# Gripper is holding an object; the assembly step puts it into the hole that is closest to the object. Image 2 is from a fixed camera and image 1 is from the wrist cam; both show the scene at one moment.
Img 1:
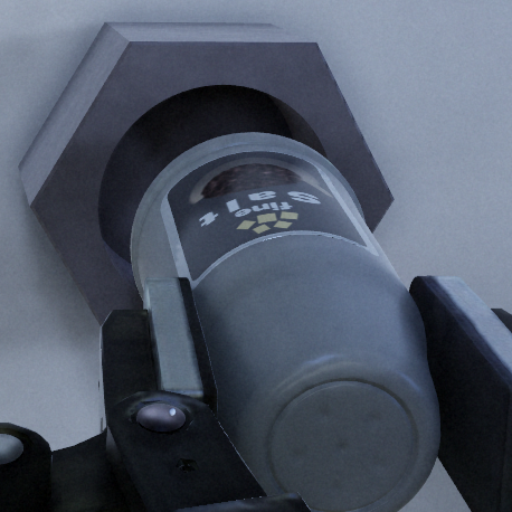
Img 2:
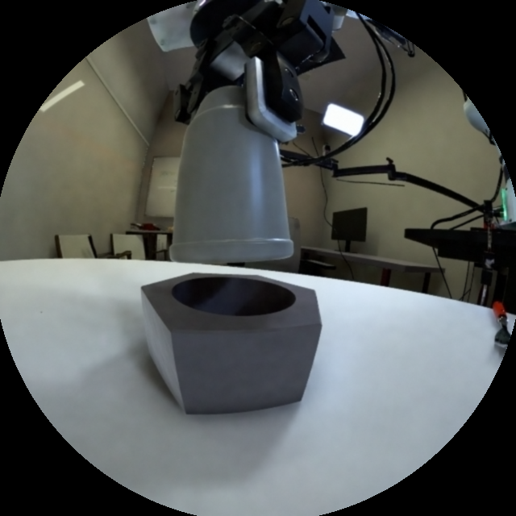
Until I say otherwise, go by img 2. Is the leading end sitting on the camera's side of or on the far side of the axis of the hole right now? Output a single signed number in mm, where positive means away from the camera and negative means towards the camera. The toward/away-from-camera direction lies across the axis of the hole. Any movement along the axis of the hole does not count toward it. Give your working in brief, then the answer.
Img 2: leading end at [231, 258], hole at [233, 290]
Img 1: leading end at [245, 241], hole at [217, 203]
Let g be the gap along the axis, d the offset away from img 2's camera, and s the offset to the right in img 2
s ≈ -1.5 mm
In img 2 it looks 11.9 mm out along the axis: 0.96 g + 0.28 d = 11.9
In img 1 it looks 9.0 mm out along the axis: 0.38 g - 0.91 d - 0.15 s = 9.0
Solving: g = 13.6 mm, d = -4.0 mm
Final answer: -4.0
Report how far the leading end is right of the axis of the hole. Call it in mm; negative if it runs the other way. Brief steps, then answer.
Leading end at [231, 258], hole at [233, 290]
Gap along the axis ≈ 13.5 mm
Pushed straight in, it lands at [229, 293]
Its miss has a component of 3.9 px left
Scale that way ≈ 2.54 px/mm
Offset = 3.9 / 2.54 = 1.5 mm
Final answer: -1.5
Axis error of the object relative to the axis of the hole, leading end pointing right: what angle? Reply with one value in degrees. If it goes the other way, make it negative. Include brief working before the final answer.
Leading end at [231, 258]
50 mm back along its center line: [230, 137]
If it were straight, that would be at [244, 135]
The difference has a component of 13.5 px left
At about 2.43 px/mm, that's 13.5 / 2.43 = 5.6 mm
Its rear end leans asin(5.6 / 50) = 6° that way, so its leading end points right
Final answer: +6
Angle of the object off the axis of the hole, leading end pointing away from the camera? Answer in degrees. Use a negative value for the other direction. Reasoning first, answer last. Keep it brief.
If it were straight, the object would be seen about 84° from end-on
It's seen about 87° from end-on
Its rear end leans 87 - 84 = 3° away from the camera, so its leading end points towards the camera
Final answer: -3
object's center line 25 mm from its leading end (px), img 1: [270, 296]
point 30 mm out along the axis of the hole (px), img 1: [261, 252]
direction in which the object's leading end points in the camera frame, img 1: [-0.04, -0.23, 0.97]
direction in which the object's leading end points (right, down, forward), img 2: [0.03, 1.00, 0.06]
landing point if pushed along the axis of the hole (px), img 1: [226, 220]
